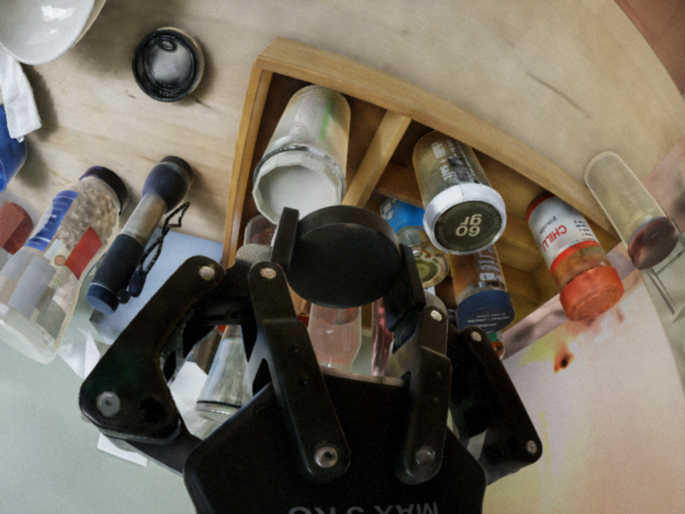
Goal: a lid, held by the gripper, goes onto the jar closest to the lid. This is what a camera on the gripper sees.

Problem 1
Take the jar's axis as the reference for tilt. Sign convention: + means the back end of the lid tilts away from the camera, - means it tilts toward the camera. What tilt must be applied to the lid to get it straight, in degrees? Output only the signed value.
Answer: +8

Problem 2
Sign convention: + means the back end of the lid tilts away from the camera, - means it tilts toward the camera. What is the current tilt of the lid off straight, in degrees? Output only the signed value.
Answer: -8

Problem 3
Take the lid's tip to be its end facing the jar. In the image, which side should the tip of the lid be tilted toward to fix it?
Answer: Right

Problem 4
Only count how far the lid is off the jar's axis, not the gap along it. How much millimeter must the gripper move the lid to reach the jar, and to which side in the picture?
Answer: 25 mm to the left

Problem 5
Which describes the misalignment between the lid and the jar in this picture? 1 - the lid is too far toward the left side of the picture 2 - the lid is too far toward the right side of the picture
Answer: 2

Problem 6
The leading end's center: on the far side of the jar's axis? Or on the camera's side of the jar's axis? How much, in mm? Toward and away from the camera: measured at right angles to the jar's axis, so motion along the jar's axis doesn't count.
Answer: 4 mm to the far side

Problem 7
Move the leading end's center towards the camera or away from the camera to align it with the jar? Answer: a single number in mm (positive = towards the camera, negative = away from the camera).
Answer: 4

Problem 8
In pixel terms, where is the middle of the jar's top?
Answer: [295, 199]

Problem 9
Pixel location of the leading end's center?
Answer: [342, 252]

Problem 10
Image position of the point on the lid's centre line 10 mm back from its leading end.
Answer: [342, 268]

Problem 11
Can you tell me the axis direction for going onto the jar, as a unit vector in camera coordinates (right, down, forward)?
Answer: [0.05, -0.76, 0.65]

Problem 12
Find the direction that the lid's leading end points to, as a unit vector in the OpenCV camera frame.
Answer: [-0.02, -0.67, 0.75]

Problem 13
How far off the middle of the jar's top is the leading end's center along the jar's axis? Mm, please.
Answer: 27 mm

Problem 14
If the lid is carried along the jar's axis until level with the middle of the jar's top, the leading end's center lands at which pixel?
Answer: [344, 212]
